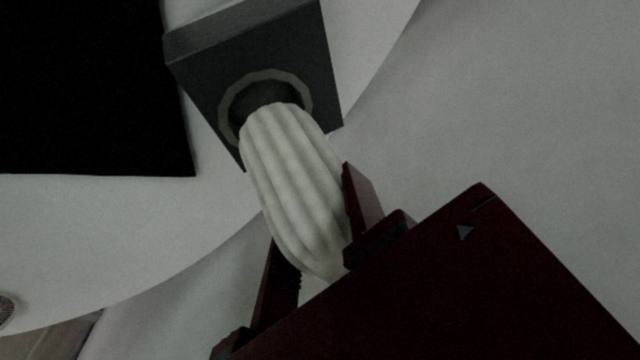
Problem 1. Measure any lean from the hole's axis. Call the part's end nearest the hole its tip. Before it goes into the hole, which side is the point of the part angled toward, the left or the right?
It's angled toward the left.
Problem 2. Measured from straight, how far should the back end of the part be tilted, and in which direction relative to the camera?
9°, toward the camera
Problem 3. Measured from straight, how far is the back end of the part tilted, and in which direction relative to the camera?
9°, away from the camera
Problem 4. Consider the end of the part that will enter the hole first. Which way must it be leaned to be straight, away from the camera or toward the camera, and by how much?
Away from the camera, 9°
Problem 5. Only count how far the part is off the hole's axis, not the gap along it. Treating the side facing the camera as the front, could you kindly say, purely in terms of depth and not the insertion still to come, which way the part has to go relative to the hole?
Toward the front
